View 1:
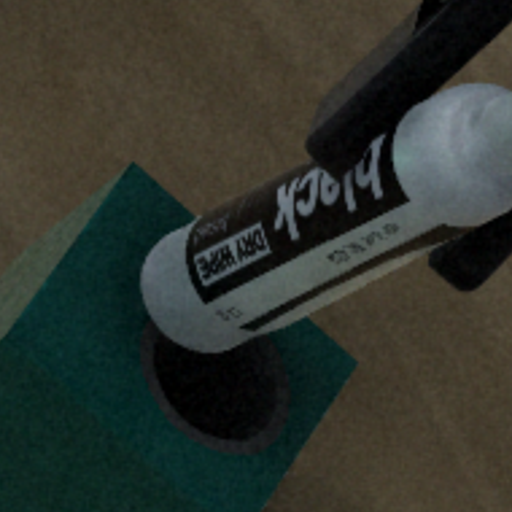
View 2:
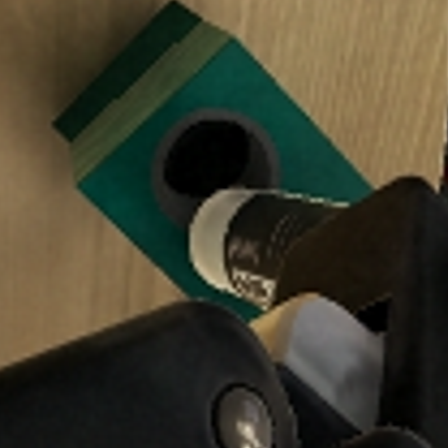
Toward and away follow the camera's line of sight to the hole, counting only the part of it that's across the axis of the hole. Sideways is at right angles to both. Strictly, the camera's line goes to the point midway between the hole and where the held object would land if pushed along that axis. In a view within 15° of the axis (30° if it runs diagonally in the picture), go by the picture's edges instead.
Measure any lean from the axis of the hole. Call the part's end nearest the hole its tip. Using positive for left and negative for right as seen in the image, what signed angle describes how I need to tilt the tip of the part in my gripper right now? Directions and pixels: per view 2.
-10°

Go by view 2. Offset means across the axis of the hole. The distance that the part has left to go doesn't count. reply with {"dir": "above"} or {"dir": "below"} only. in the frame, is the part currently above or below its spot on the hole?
{"dir": "below"}

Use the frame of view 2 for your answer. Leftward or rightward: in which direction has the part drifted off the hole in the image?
Rightward

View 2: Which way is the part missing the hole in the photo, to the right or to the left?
It's missing it to the right.

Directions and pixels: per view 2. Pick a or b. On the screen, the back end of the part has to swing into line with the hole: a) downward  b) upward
a
